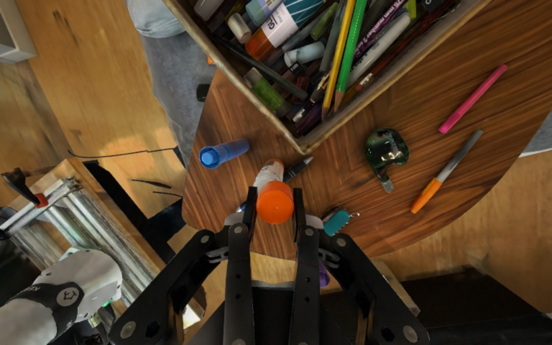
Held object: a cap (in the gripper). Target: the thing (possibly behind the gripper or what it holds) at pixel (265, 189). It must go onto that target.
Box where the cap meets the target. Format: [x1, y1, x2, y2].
[230, 130, 330, 230]
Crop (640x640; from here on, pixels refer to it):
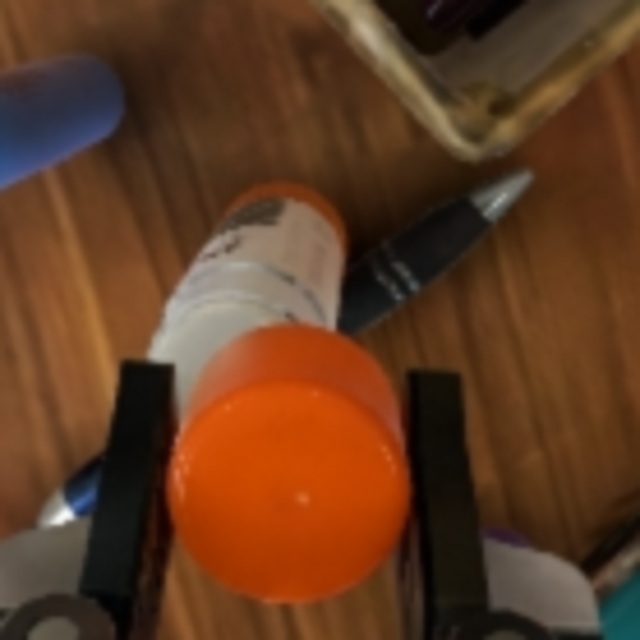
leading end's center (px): [292, 423]
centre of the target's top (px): [229, 382]
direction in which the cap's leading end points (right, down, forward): [-0.01, -0.22, 0.98]
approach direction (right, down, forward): [0.05, -0.22, 0.97]
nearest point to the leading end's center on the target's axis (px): [220, 409]
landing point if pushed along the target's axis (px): [296, 394]
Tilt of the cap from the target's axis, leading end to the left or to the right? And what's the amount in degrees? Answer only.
left, 4 degrees
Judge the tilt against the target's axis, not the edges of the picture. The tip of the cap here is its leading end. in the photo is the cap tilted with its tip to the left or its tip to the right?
left
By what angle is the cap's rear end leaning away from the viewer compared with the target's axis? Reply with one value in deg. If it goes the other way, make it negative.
-1
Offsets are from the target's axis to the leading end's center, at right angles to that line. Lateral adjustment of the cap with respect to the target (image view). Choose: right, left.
Left
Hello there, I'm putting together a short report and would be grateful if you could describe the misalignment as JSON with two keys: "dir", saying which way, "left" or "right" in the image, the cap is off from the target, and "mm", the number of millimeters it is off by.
{"dir": "right", "mm": 9.5}
